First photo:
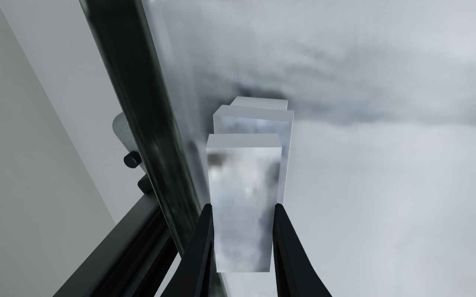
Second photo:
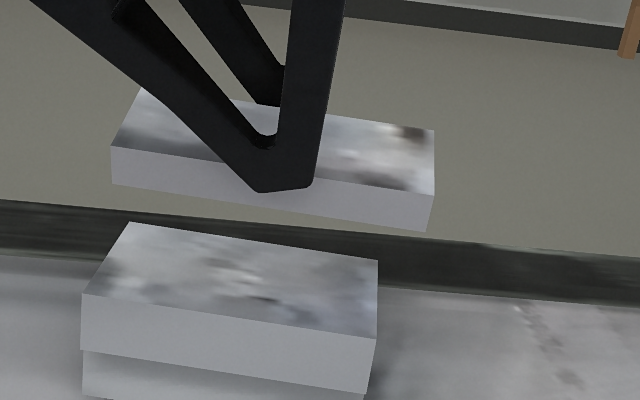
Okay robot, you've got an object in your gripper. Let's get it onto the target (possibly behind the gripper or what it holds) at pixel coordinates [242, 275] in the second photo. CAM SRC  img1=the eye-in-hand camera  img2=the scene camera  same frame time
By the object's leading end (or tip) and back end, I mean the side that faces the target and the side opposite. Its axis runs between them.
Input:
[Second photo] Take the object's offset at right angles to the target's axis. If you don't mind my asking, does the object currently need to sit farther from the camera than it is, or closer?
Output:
farther
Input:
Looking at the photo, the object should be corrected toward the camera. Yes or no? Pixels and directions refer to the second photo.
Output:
No
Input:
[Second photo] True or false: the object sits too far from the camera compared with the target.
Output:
False
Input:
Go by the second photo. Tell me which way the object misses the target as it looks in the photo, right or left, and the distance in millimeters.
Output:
Right, 6.0 millimeters
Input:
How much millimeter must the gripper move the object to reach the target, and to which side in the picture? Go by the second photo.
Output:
6.0 mm to the left
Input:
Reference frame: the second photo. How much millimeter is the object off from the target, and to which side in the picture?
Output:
6.0 mm to the right
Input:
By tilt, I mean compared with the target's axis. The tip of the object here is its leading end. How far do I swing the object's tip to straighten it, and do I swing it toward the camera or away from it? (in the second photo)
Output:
15°, toward the camera
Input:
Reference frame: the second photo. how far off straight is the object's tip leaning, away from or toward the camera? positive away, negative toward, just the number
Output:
+15°
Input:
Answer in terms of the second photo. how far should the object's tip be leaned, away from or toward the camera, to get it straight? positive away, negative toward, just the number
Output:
-15°
